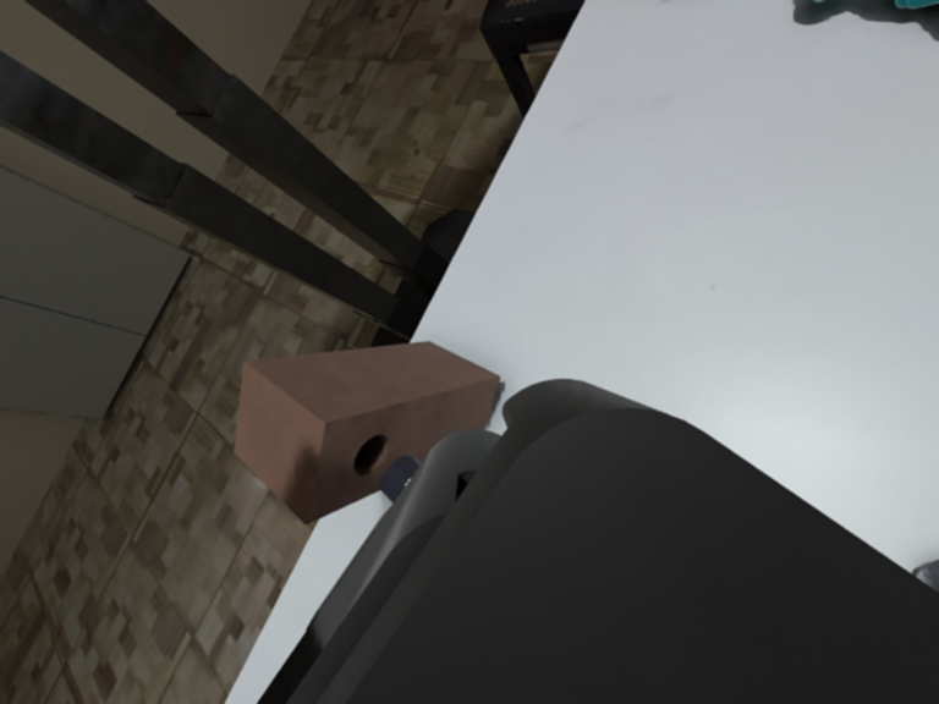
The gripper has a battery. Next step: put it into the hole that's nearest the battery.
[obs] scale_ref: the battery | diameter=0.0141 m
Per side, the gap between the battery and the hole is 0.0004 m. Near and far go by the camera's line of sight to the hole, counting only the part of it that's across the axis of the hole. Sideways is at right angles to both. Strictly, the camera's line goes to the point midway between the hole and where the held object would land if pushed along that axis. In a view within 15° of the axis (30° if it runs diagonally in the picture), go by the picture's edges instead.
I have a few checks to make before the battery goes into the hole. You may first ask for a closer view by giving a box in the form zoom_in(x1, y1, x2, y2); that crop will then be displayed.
zoom_in(320, 400, 450, 530)
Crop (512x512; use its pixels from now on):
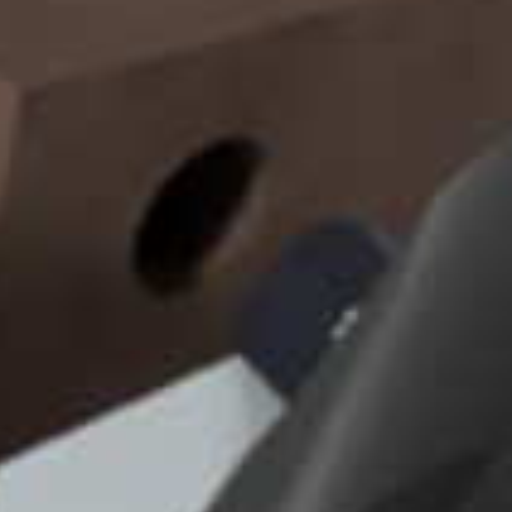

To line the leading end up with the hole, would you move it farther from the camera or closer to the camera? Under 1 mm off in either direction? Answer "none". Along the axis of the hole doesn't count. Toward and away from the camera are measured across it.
none

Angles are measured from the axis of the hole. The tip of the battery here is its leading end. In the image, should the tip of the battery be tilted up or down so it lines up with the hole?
down

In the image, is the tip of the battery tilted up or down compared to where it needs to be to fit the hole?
up

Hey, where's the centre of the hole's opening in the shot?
[205, 216]

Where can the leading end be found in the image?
[298, 282]

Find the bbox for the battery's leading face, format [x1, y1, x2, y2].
[226, 211, 366, 353]

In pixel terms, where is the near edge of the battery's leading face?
[265, 258]

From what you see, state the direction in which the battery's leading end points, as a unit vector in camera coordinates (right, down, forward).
[-0.71, -0.51, 0.48]

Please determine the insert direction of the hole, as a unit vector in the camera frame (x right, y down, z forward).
[-0.77, -0.37, 0.52]

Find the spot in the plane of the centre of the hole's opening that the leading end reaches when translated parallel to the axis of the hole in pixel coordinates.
[209, 216]
